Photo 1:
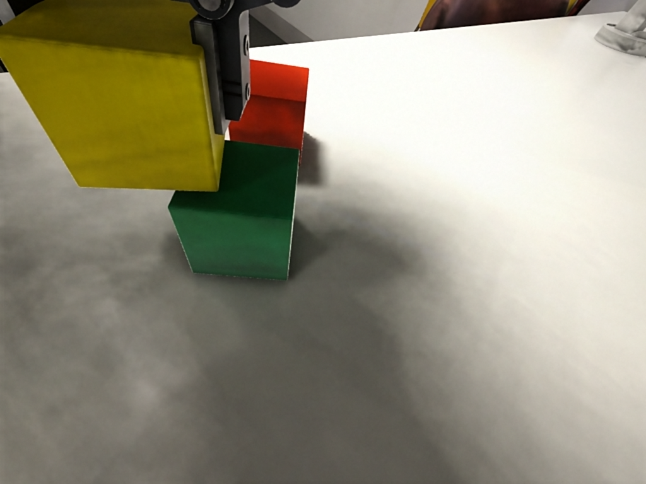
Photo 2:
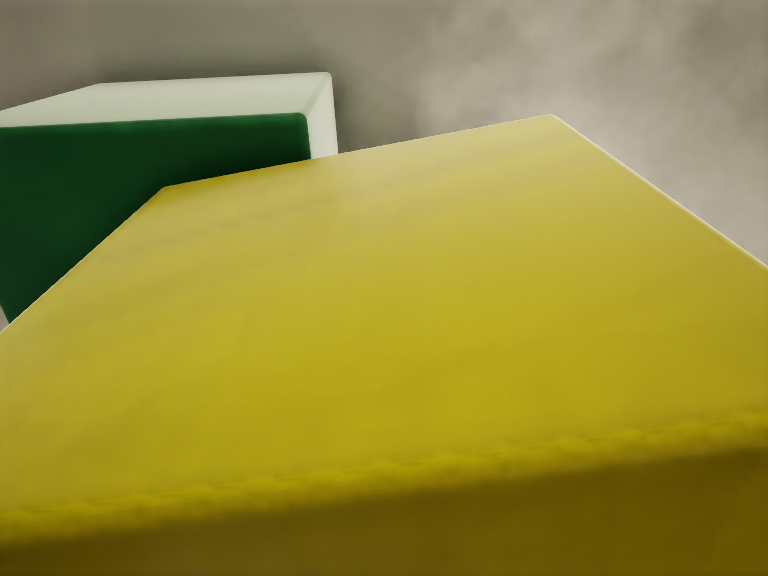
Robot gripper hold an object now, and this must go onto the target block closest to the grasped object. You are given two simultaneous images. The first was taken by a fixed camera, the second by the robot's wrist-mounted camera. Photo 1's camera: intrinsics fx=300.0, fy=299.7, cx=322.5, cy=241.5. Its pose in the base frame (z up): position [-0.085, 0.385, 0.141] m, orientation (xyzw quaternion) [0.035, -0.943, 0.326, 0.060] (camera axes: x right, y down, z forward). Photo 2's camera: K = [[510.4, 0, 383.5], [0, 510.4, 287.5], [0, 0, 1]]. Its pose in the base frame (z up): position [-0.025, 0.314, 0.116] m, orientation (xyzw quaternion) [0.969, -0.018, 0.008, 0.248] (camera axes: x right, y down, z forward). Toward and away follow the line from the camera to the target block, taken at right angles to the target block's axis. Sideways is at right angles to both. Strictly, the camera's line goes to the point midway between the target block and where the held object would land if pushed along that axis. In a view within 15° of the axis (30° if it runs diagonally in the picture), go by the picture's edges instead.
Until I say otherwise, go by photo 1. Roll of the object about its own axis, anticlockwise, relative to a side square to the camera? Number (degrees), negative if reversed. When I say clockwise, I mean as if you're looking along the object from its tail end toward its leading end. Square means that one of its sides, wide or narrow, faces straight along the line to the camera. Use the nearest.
-19
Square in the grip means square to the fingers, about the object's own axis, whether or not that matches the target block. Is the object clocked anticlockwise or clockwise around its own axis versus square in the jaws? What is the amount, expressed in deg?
9° anticlockwise
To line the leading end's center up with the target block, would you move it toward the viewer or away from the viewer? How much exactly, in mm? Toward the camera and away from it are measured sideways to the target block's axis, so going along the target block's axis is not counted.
15.6 mm toward
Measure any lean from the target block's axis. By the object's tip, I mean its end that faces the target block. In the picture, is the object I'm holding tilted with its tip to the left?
Yes
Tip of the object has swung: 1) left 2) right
1
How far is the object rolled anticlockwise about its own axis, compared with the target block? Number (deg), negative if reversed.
8
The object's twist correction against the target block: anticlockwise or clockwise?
The twist correction is clockwise.
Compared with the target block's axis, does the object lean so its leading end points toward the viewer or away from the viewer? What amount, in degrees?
1° toward
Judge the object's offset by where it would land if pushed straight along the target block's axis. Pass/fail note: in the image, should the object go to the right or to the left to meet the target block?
To the right
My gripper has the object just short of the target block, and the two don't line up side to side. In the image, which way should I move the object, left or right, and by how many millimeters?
Right, 30.1 mm
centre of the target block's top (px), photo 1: [241, 173]
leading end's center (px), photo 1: [163, 152]
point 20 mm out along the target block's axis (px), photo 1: [238, 134]
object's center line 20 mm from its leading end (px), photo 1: [150, 108]
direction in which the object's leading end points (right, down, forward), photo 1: [-0.16, 0.63, 0.76]
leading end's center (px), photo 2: [387, 316]
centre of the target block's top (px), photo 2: [159, 293]
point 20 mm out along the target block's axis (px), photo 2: [96, 379]
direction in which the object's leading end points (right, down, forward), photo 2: [0.00, -0.50, 0.87]
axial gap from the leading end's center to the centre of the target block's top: 3.8 mm
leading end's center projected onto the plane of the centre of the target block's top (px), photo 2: [386, 302]
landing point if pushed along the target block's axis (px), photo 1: [166, 159]
